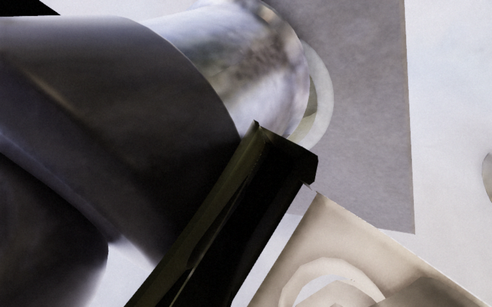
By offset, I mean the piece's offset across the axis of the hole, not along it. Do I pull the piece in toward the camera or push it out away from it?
Push it out away from the camera, 9 mm.
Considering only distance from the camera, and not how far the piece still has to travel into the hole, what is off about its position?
It is too close to the camera
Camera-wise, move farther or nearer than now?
Farther
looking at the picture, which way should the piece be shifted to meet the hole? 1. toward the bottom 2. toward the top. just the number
1
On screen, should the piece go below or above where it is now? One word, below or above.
below
